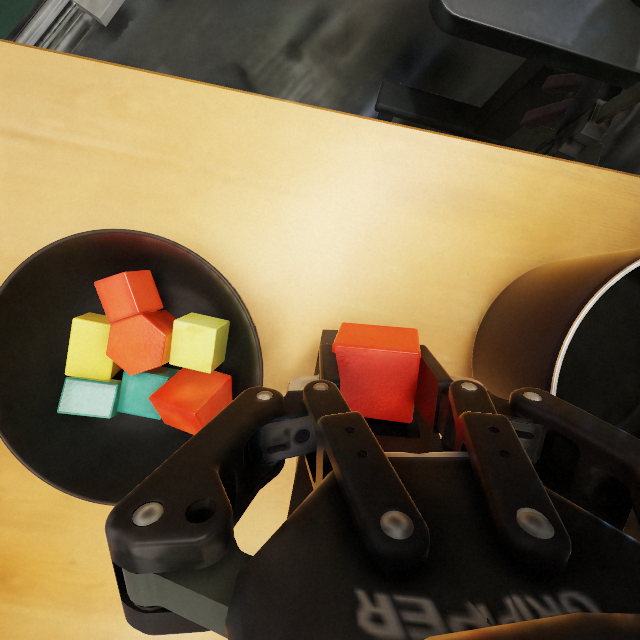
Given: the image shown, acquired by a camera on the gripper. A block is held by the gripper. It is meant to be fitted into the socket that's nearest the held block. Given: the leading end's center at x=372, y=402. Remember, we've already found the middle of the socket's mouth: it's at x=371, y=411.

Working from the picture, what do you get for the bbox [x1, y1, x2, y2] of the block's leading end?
[330, 384, 412, 424]

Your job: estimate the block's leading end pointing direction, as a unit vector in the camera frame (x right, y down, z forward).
[-0.01, 0.92, 0.38]

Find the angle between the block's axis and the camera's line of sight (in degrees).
55°

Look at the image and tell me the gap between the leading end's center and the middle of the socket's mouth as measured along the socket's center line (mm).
5 mm

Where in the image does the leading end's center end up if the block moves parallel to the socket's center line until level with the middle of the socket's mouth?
x=371, y=410

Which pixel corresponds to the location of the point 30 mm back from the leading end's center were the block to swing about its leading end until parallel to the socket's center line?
x=377, y=348

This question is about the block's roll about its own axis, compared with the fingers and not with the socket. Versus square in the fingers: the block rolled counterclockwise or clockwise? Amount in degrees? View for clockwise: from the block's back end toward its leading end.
clockwise, 13°

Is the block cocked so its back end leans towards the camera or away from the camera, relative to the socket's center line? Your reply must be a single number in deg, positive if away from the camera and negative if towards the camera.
4

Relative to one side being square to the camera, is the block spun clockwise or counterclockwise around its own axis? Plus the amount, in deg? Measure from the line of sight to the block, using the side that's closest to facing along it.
clockwise, 2°

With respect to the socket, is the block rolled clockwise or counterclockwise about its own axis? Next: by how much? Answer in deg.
clockwise, 7°

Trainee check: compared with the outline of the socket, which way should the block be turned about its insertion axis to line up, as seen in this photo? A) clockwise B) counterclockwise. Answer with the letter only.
B

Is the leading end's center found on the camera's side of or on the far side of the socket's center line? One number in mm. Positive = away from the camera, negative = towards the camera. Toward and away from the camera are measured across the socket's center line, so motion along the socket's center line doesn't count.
1
